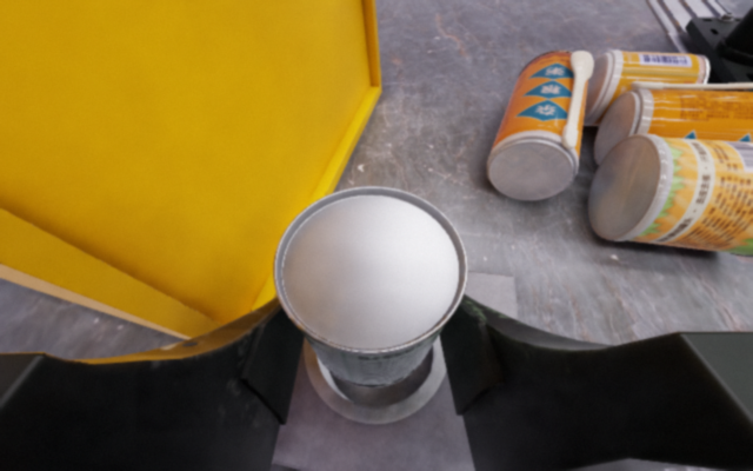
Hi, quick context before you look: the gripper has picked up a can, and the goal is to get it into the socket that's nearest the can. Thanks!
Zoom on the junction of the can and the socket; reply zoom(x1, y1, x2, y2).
zoom(300, 190, 570, 460)
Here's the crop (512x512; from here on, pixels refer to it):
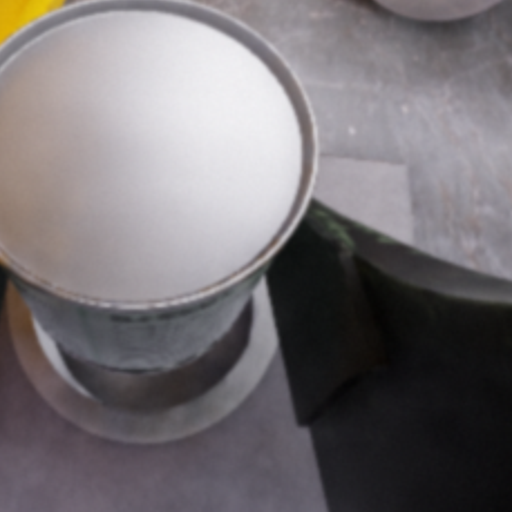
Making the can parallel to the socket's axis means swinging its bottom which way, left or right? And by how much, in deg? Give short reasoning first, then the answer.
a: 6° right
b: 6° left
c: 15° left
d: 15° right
Bottom at [137, 243]
50 mm back along its center line: [135, 158]
If it were straight, that would be at [113, 168]
The difference has a component of 24.3 px right
At about 4.86 px/mm, that's 24.3 / 4.86 = 5.0 mm
Its top leans asin(5.0 / 50) = 6° that way, so its bottom points left
Final answer: a
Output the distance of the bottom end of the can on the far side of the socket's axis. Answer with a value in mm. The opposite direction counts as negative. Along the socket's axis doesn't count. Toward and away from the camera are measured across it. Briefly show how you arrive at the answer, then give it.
Bottom at [137, 243], socket at [143, 276]
Gap along the axis ≈ 18.4 mm
Pushed straight in, it lands at [142, 261]
Its miss has a component of 14.4 px to the far side
Scale that way ≈ 3.25 px/mm
Offset = 14.4 / 3.25 = 4.4 mm
Final answer: 4.4
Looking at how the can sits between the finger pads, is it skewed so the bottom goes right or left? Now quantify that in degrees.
0°
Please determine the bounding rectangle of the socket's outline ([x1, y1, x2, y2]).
[30, 172, 261, 410]
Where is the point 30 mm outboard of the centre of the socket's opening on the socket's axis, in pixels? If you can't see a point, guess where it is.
[133, 247]
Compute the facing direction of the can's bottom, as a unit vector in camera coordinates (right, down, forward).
[-0.01, 0.60, 0.80]
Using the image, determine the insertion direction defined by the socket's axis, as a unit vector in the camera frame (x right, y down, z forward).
[0.08, 0.56, 0.83]
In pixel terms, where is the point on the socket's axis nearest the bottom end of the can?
[138, 260]
